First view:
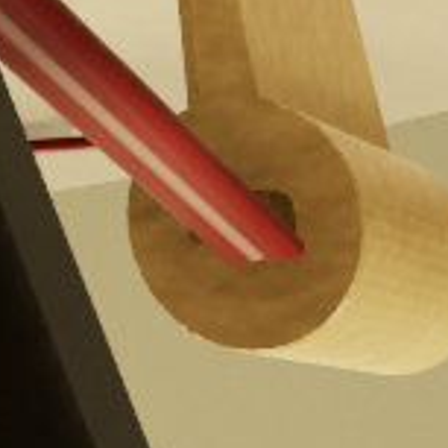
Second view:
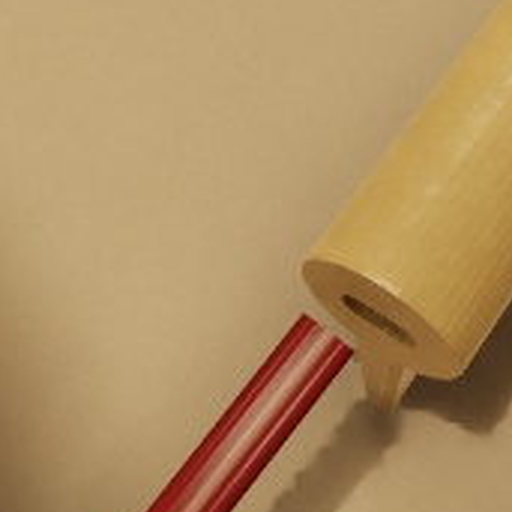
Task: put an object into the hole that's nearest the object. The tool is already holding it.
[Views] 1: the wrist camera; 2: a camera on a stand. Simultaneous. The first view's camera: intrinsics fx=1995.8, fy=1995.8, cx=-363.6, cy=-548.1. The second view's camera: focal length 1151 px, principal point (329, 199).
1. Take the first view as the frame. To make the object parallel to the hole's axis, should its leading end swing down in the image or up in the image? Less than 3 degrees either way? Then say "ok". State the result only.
Up

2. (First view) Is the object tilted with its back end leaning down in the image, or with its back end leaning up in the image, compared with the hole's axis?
Up

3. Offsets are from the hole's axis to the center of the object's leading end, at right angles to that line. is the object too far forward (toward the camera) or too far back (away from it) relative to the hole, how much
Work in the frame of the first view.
too far forward, 3.4 mm

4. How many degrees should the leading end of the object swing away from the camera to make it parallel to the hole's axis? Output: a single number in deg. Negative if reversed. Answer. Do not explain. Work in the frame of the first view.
0

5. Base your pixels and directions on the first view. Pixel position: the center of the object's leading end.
(262, 249)

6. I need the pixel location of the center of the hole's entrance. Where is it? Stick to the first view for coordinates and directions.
(240, 220)

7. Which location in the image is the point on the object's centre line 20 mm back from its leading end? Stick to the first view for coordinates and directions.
(175, 168)

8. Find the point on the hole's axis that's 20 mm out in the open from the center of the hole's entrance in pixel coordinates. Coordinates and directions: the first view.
(141, 190)

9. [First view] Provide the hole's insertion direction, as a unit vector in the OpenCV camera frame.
[0.56, 0.38, 0.73]

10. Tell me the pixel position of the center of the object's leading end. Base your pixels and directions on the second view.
(329, 332)

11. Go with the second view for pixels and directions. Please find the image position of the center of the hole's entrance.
(379, 321)

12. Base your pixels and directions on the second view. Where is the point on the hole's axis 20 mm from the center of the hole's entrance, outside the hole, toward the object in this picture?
(253, 496)

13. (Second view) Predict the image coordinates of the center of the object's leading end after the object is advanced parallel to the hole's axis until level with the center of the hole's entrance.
(355, 296)

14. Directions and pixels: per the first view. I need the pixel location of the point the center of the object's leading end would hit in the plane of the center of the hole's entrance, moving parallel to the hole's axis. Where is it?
(281, 254)
